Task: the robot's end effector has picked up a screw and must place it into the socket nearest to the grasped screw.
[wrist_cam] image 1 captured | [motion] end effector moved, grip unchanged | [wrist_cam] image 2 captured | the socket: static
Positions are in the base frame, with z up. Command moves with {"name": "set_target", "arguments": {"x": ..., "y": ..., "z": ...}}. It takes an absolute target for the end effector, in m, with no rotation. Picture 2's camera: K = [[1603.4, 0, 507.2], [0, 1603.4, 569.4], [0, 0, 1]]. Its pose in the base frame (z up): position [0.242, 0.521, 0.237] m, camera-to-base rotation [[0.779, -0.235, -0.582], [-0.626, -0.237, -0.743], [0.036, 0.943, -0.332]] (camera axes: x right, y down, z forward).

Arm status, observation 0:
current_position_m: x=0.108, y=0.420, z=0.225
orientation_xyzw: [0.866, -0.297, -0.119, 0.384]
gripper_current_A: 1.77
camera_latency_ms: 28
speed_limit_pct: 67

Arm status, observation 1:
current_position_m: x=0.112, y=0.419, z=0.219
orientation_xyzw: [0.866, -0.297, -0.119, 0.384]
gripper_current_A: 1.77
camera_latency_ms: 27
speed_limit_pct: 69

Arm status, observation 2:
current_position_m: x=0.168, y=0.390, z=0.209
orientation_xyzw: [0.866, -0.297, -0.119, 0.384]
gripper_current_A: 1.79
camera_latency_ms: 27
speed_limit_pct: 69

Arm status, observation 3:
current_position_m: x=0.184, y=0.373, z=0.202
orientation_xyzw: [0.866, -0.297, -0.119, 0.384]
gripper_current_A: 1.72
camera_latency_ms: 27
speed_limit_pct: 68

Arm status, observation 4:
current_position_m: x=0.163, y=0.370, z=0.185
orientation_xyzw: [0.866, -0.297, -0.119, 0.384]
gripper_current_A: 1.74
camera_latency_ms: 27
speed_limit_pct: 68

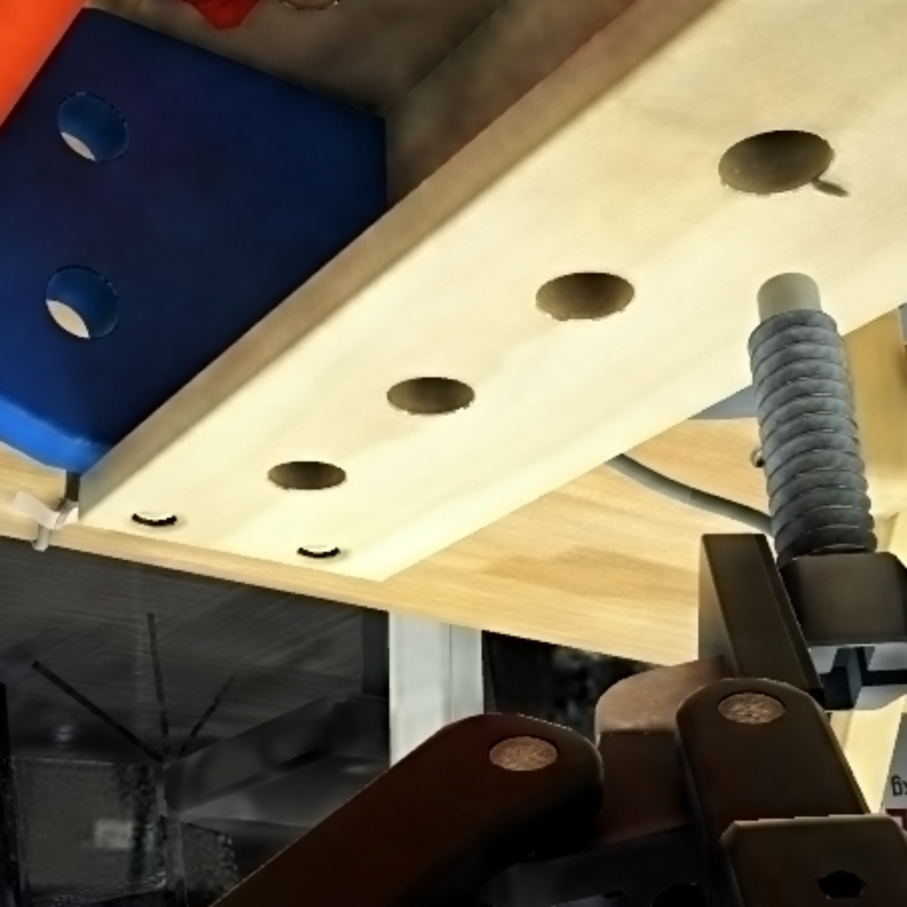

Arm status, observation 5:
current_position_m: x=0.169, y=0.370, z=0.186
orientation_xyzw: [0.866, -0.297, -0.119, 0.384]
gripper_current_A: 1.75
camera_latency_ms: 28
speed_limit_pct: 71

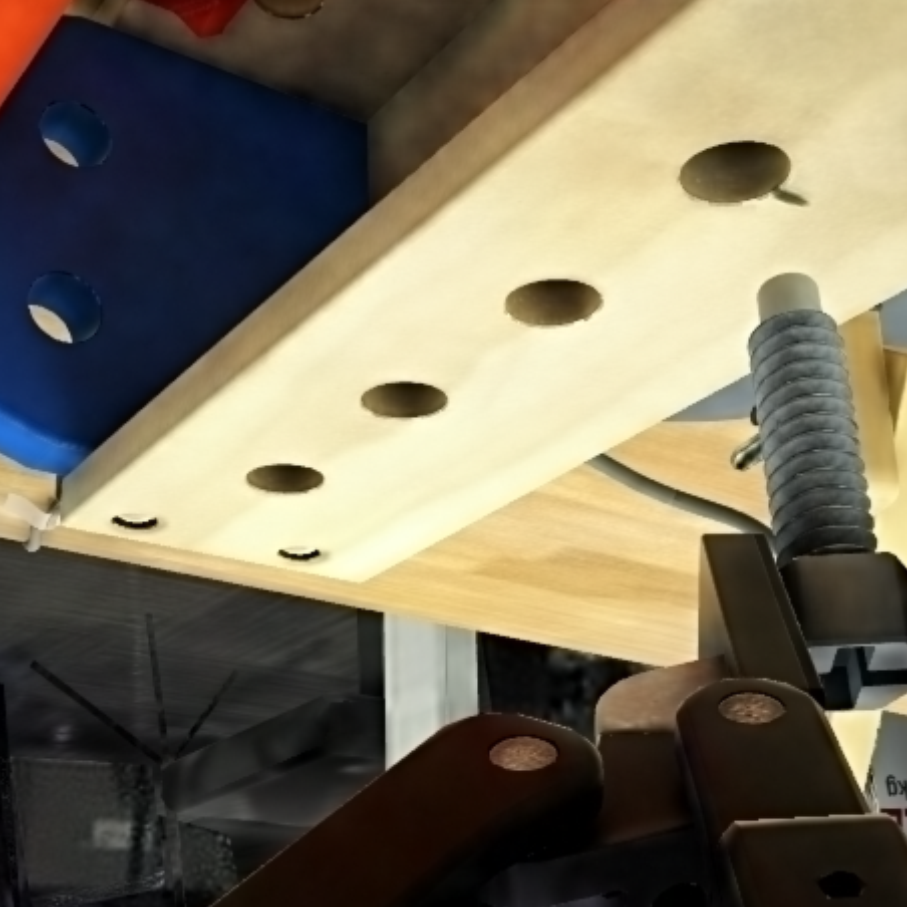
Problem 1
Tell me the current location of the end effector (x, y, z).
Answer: x=0.169, y=0.370, z=0.186

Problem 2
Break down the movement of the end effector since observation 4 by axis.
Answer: x=0.006, y=0.000, z=0.001

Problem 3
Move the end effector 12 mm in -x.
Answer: {"name": "set_target", "arguments": {"x": 0.157, "y": 0.370, "z": 0.186}}
